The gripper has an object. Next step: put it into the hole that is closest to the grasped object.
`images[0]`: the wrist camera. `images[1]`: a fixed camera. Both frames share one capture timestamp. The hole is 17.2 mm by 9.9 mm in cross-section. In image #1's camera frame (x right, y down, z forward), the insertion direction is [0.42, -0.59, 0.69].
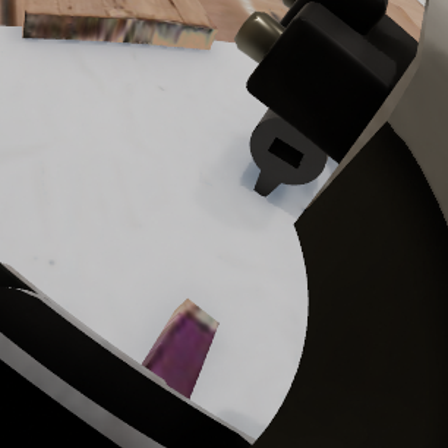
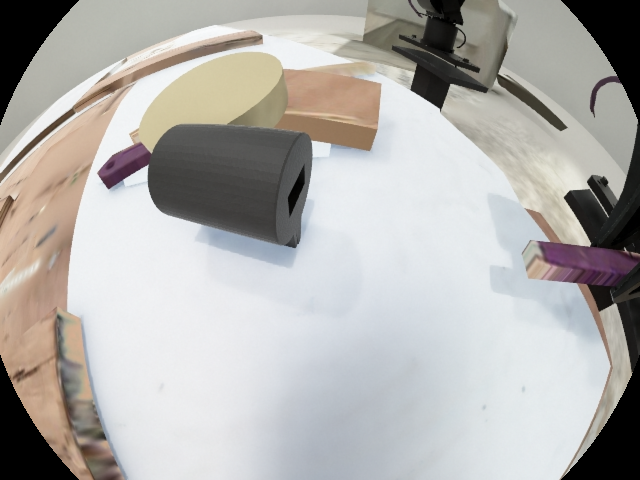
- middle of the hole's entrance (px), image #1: (286, 153)
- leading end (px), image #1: (197, 315)
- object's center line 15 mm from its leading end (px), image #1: (181, 347)
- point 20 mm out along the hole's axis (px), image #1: (274, 176)
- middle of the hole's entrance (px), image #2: (297, 189)
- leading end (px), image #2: (528, 259)
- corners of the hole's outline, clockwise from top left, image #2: (304, 163), (304, 183), (289, 218), (287, 197)
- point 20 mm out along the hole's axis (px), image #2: (355, 202)
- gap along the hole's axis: 9.88 cm
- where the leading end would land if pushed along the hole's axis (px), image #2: (297, 196)
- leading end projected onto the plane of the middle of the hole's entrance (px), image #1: (284, 157)
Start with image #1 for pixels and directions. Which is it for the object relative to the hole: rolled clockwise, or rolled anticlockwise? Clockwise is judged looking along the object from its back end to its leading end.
clockwise
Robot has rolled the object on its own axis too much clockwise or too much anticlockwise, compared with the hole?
clockwise
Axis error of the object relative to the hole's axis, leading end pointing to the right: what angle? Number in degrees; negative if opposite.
-2
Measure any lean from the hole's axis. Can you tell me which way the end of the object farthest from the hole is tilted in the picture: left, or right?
Right
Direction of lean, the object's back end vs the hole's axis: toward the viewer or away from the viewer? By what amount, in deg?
12° toward
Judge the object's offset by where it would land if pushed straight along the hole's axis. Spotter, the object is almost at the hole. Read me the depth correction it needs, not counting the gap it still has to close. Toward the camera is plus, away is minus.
+3.1 mm
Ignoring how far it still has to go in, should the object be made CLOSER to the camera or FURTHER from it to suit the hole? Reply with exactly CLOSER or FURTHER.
CLOSER
